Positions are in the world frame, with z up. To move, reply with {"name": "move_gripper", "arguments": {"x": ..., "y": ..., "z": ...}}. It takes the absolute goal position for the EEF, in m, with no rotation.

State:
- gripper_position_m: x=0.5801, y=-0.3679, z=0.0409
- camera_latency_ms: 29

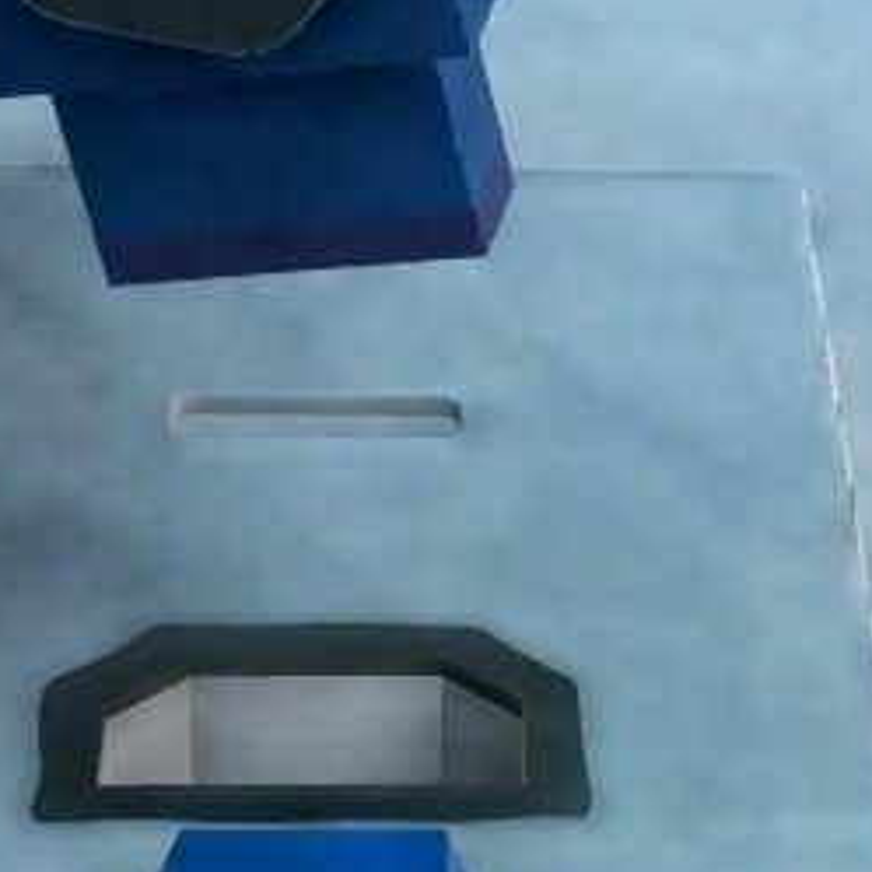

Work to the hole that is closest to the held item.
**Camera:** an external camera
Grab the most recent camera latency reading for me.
29 ms
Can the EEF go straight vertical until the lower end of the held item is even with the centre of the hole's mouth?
{"name": "move_gripper", "arguments": {"x": 0.5801, "y": -0.3679, "z": 0.0171}}
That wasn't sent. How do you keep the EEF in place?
{"name": "move_gripper", "arguments": {"x": 0.5801, "y": -0.3679, "z": 0.0409}}
